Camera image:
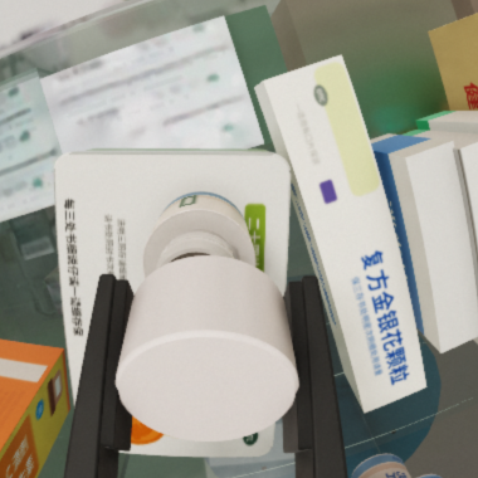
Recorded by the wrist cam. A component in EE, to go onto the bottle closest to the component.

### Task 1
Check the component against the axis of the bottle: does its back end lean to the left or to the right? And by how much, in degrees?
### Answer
Right, 1°
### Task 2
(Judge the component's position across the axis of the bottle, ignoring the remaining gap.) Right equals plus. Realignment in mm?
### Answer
-3.8 mm
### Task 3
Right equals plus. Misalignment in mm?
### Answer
3.8 mm
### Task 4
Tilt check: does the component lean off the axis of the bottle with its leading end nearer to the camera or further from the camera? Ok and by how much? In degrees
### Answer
Nearer, 18°
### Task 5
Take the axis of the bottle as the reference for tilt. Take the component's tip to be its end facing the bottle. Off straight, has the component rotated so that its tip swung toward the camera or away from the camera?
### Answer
Toward the camera
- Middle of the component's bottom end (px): (208, 317)
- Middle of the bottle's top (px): (196, 288)
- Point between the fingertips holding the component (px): (208, 296)
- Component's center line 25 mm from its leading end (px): (206, 391)
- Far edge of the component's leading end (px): (204, 366)
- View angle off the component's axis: 43°
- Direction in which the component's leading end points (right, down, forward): [0.02, -0.40, 0.92]
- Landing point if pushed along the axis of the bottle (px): (209, 289)
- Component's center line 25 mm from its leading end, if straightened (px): (207, 365)
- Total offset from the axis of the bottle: 3.8 mm
